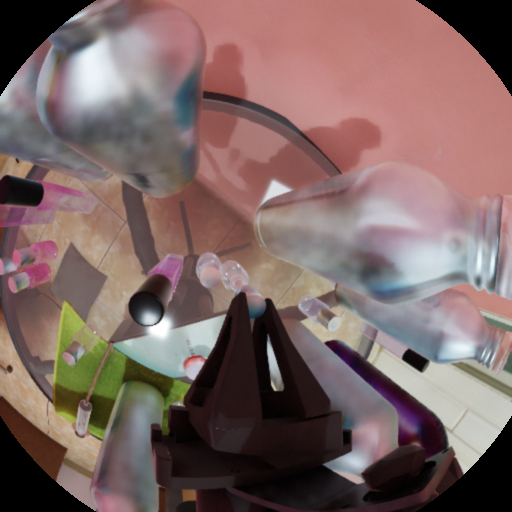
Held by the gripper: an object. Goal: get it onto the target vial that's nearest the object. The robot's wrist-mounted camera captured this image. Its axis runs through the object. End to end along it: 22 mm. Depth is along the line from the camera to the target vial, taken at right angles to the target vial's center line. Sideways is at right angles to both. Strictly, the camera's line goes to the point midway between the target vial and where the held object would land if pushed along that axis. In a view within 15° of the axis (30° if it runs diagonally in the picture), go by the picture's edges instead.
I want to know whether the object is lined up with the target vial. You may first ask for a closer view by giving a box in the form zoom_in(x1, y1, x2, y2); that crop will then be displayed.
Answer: zoom_in(200, 250, 300, 350)
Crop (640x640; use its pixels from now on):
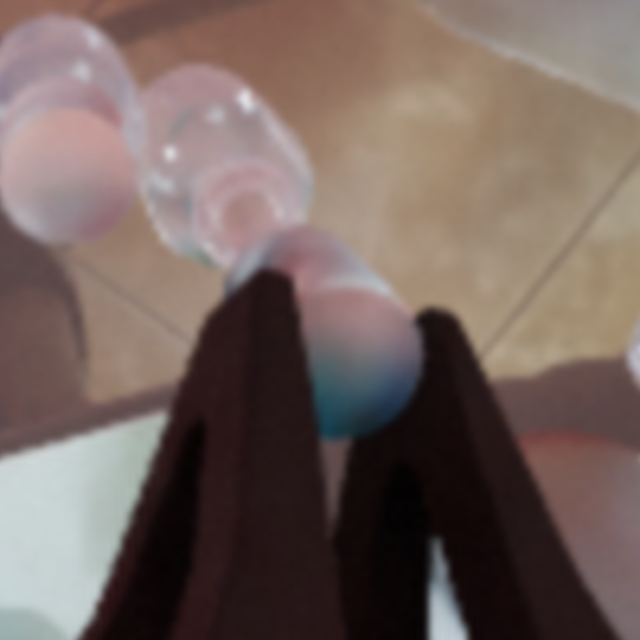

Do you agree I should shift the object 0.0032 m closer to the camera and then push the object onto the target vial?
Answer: Yes. It's already straight, so go ahead.
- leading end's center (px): (295, 296)
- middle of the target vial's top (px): (252, 224)
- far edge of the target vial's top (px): (276, 263)
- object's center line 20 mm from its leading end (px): (339, 358)
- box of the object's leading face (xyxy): [222, 226, 365, 364]
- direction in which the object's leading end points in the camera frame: [-0.26, -0.13, 0.96]
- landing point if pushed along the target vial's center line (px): (263, 245)
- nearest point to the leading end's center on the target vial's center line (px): (282, 272)
